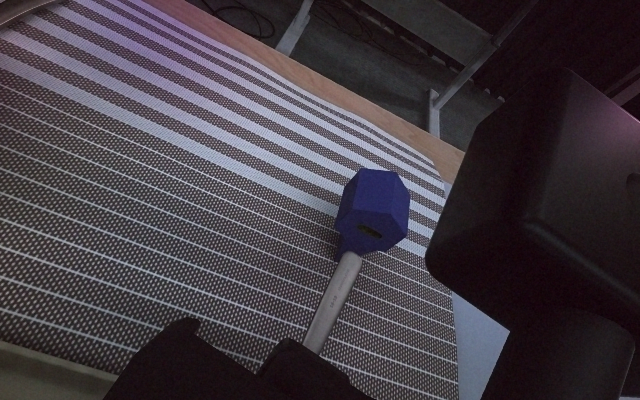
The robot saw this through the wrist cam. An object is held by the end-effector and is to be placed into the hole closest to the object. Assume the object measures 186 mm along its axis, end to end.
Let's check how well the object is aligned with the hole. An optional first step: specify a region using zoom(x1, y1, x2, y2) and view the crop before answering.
zoom(280, 200, 450, 370)
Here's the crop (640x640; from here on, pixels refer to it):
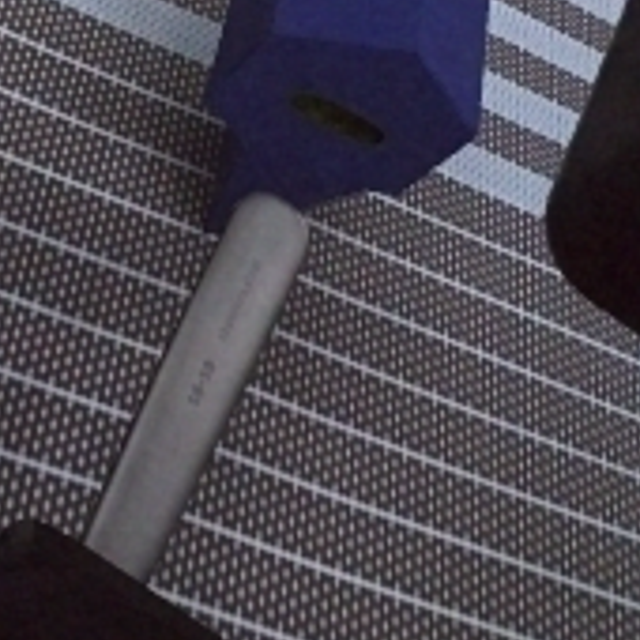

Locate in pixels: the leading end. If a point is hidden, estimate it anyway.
[284, 201]

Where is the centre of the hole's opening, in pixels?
[338, 119]

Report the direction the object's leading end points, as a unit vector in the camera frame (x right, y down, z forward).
[0.42, -0.66, 0.62]

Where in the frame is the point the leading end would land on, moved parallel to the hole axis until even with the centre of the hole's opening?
[302, 110]

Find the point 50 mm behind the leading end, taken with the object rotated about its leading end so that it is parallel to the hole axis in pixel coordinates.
[222, 522]

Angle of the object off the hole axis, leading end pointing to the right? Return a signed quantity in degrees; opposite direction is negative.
+12

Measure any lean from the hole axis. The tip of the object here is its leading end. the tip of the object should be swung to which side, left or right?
left

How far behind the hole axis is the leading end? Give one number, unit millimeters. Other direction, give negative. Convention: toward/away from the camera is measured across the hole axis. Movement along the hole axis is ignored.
-1
